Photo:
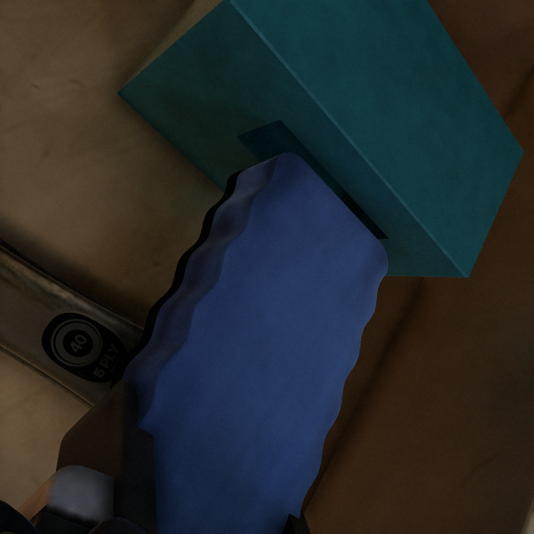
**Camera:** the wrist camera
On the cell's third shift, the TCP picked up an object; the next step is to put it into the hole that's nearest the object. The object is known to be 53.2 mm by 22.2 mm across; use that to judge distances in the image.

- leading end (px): (317, 208)
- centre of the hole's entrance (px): (313, 188)
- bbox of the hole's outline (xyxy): [235, 118, 388, 241]
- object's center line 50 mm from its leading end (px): (252, 349)
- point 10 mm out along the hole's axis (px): (299, 212)
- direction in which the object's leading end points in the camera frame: [0.39, -0.80, 0.46]
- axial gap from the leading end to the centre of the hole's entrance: 9 mm
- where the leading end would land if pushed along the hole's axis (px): (329, 187)
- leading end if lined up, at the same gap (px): (301, 208)

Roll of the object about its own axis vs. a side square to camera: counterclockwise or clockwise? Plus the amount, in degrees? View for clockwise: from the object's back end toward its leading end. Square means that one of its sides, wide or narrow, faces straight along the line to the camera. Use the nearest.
clockwise, 34°

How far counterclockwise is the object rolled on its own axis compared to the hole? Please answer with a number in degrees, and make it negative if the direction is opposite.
0

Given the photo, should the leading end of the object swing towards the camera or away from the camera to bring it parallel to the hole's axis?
towards

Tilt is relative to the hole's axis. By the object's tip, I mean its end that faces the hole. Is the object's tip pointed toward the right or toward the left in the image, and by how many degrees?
Toward the left, 5°

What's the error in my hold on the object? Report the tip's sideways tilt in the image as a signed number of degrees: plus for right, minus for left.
-5°

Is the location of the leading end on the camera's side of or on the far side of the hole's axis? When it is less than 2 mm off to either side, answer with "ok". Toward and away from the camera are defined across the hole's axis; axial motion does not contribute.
camera's side

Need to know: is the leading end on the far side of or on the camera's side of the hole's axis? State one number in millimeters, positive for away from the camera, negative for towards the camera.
-6
